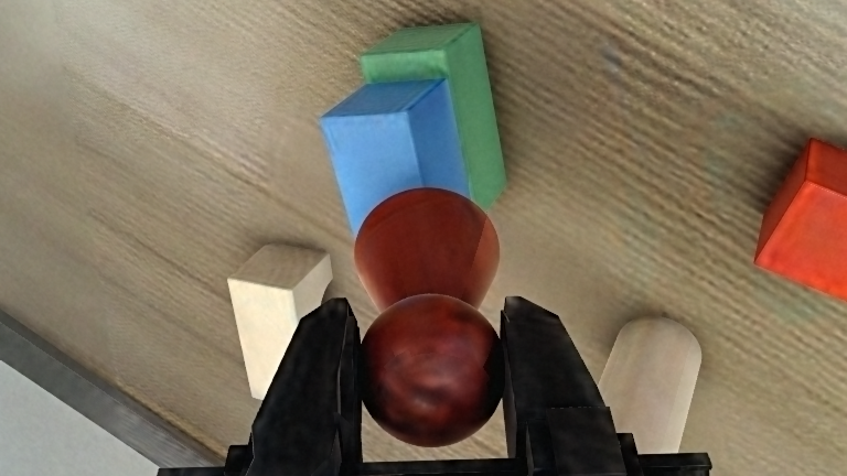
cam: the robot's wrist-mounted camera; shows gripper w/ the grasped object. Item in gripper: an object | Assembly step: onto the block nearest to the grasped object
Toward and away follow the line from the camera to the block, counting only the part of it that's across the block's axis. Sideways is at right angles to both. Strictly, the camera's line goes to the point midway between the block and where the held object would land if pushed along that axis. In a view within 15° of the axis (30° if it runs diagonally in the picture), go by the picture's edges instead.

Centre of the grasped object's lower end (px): (427, 252)
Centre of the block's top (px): (385, 210)
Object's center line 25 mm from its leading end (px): (428, 297)
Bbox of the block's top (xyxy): [317, 111, 449, 298]
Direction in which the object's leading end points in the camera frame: [-0.01, -0.42, 0.91]
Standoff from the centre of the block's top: 12.5 mm
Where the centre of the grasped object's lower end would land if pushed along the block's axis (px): (444, 231)
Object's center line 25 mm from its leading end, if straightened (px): (386, 301)
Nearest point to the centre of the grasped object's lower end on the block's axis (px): (365, 230)

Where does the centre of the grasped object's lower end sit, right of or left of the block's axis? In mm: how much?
Right, 16.7 mm

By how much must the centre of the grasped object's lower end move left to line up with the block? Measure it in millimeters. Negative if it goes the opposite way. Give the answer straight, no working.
16.7

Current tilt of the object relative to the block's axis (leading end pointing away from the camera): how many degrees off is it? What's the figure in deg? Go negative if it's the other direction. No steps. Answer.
20

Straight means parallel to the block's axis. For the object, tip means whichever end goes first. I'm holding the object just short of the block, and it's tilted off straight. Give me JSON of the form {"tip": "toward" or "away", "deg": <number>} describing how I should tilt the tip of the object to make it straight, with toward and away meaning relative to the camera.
{"tip": "toward", "deg": 20}
